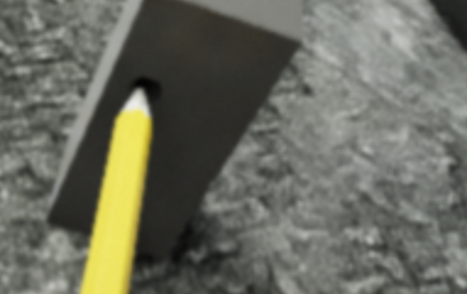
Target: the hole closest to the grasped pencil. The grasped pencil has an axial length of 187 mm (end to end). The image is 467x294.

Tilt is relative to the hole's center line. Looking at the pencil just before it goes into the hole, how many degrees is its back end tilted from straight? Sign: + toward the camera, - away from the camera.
+5°
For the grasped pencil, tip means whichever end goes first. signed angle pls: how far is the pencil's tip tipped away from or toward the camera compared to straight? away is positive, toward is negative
+5°
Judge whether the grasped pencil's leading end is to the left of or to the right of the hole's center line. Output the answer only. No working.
left
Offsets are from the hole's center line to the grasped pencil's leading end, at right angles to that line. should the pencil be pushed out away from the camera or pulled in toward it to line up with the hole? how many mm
pushed out away from the camera, 4.6 mm
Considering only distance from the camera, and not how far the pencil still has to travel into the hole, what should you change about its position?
Move it farther from the camera
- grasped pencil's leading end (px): [140, 90]
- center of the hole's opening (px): [145, 90]
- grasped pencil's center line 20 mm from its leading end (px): [128, 154]
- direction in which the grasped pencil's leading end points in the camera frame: [0.08, -0.52, 0.85]
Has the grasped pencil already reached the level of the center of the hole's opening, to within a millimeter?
no
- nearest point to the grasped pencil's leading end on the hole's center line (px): [142, 105]
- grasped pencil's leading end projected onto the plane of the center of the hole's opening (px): [142, 75]
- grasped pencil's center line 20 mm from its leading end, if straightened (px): [126, 160]
